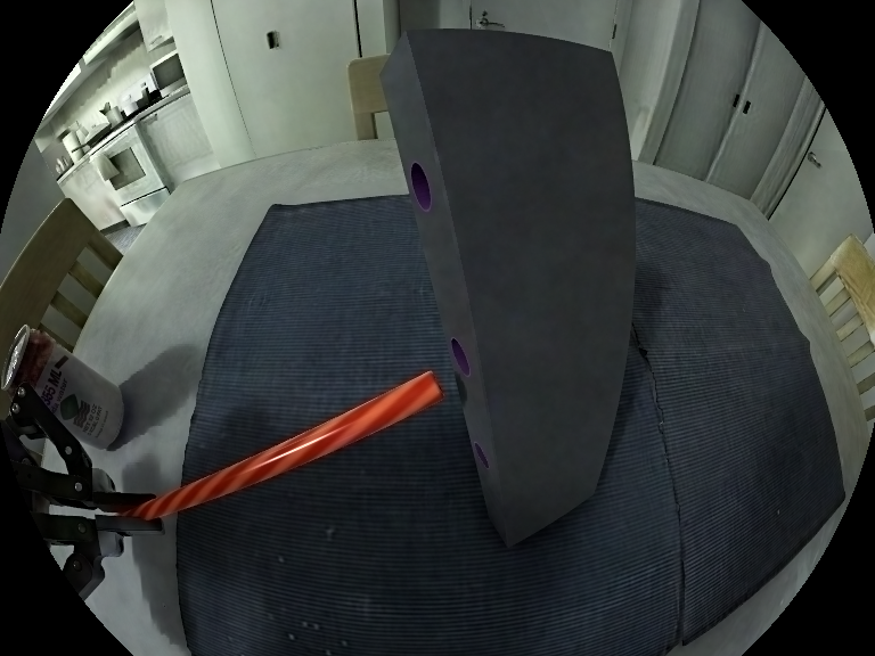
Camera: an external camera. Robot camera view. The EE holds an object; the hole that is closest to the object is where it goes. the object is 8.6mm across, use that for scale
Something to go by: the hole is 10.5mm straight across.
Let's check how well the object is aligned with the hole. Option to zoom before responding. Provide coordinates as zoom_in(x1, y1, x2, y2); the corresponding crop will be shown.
zoom_in(310, 280, 490, 460)
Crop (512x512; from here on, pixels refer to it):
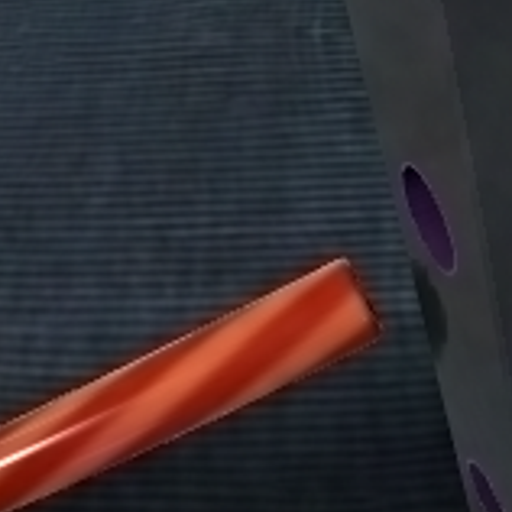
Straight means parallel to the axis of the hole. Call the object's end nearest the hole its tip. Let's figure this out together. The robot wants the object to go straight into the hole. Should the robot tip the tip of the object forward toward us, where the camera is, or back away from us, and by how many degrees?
Back away from us, 12 degrees.
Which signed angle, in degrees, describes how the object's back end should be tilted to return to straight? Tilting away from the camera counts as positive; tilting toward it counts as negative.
-12°
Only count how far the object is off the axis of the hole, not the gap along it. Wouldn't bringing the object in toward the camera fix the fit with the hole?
Yes
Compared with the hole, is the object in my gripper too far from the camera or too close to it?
It's too far from the camera.
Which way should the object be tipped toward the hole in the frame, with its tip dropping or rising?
dropping
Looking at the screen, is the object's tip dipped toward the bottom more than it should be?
No
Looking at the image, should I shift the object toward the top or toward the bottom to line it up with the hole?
Shift it toward the top of the image.
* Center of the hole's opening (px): (427, 219)
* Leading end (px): (364, 295)
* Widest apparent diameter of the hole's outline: 114 px
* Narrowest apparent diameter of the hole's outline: 28 px
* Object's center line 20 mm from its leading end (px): (184, 385)
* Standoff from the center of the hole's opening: 7 mm
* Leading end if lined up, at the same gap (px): (354, 249)
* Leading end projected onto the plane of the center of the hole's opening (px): (433, 266)
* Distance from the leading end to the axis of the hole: 7 mm
